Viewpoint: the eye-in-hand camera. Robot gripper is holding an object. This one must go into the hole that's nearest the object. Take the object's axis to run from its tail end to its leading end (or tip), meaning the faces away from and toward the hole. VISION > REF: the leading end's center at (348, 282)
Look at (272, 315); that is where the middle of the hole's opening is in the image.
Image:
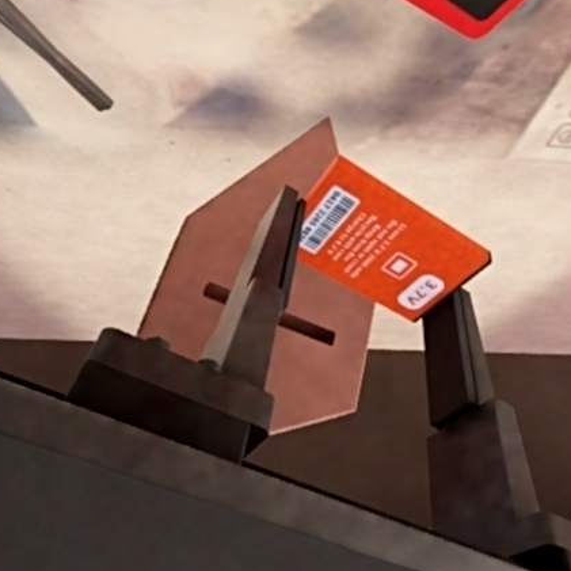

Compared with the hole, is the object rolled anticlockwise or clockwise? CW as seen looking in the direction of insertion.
clockwise

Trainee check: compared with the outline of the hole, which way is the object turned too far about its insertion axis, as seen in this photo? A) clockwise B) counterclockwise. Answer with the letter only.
A

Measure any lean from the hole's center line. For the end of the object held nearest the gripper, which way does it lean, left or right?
right

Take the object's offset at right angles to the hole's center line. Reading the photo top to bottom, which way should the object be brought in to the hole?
Toward the top

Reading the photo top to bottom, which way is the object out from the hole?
Toward the bottom

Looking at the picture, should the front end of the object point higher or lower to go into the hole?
higher

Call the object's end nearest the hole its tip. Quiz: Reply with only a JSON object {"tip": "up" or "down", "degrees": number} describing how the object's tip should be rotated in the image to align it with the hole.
{"tip": "up", "degrees": 15}

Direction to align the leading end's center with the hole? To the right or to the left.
left

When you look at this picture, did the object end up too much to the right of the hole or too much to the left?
right

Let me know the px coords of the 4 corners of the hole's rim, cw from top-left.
(207, 280), (336, 332), (332, 346), (201, 295)

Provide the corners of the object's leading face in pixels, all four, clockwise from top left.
(276, 235), (415, 312), (414, 325), (272, 247)

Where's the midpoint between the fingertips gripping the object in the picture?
(368, 260)

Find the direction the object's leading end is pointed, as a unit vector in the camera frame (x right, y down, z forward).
[-0.53, 0.52, 0.67]

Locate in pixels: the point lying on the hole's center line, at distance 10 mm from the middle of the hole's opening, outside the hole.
(282, 306)

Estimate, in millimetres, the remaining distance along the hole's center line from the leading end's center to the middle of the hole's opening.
42.0 mm

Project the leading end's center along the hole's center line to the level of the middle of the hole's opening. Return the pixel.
(295, 321)
